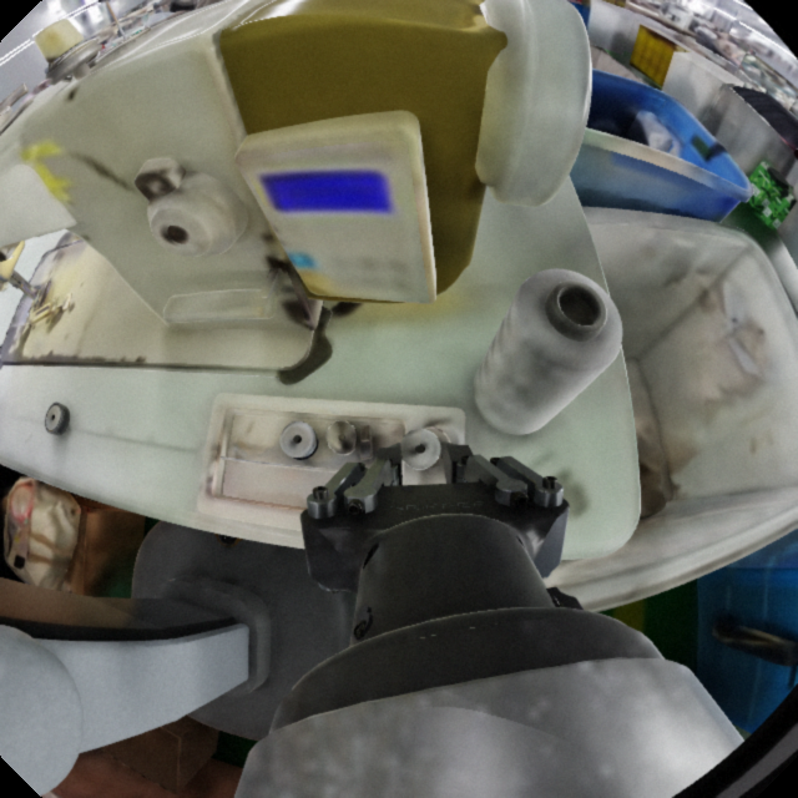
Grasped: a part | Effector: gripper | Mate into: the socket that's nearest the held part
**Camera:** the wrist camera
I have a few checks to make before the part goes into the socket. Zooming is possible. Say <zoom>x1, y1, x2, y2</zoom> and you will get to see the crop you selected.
<zoom>370, 390, 500, 520</zoom>
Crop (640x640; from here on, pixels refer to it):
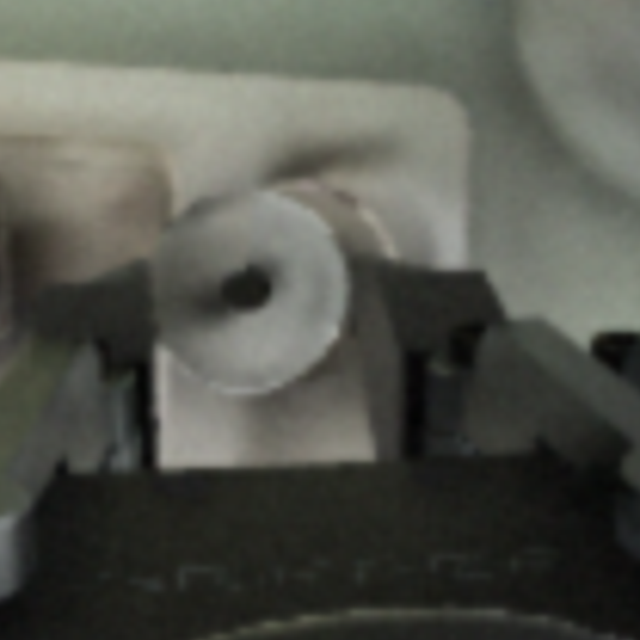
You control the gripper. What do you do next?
Swing the part's tail end 5.6° toward the top of the picture, pivoting on its bottom. Move the part 7.4 mm to the right and 2.5 mm toward the top of the picture. Then guide it straight in.
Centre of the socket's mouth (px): [297, 279]
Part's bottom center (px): [243, 296]
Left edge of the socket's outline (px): [193, 280]
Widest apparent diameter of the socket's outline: 207 px
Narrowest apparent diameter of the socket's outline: 200 px
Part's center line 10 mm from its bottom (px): [246, 288]
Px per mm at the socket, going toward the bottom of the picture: 7.3
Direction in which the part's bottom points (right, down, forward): [0.01, 0.23, 0.97]
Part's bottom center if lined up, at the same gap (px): [298, 276]
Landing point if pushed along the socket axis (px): [242, 298]
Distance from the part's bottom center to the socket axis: 7.8 mm
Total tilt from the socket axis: 5.6°
